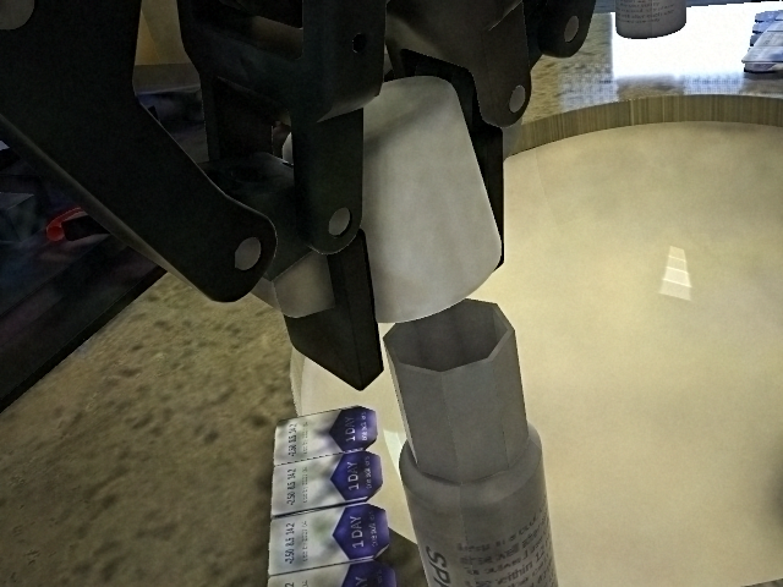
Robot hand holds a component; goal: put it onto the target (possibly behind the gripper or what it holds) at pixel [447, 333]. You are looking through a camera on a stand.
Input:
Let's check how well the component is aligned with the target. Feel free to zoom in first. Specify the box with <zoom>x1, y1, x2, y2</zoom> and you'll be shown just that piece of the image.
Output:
<zoom>180, 0, 660, 480</zoom>
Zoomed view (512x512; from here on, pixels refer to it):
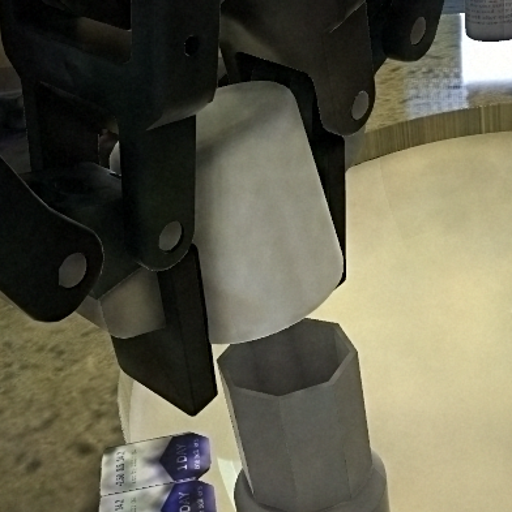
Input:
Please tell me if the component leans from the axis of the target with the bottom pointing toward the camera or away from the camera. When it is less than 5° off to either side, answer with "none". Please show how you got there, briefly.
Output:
If it were straight, the component would be seen about 59° from end-on
It's seen about 61° from end-on
Its top leans 61 - 59 = 2° away from the camera, so its bottom points toward the camera
Answer: none
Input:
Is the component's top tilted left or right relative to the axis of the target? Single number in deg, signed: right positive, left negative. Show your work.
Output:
Bottom at (258, 293)
30 mm back along its center line: (206, 155)
If it were straight, that would be at (229, 150)
The difference has a component of 23.1 px left
At about 5.69 px/mm, that's 23.1 / 5.69 = 4.1 mm
Its top leans asin(4.1 / 30) = 8° that way, so its bottom points right
Answer: -8
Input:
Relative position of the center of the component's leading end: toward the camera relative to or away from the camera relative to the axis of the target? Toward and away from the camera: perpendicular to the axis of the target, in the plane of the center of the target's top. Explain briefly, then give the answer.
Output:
Bottom at (258, 293), target at (285, 355)
Gap along the axis ≈ 19.5 mm
Pushed straight on, it lands at (274, 373)
Its miss has a component of 15.0 px toward the camera
Scale that way ≈ 2.84 px/mm
Offset = 15.0 / 2.84 = 5.3 mm
Answer: Toward
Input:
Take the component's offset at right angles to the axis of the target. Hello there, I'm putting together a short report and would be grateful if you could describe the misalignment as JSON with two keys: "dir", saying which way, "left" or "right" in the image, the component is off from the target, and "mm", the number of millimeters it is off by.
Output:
{"dir": "left", "mm": 3.0}
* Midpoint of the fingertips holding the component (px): (237, 329)
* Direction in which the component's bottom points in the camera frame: [0.32, 0.81, 0.49]
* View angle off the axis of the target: 54°
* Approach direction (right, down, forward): [0.19, 0.83, 0.53]
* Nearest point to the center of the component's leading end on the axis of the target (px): (270, 277)
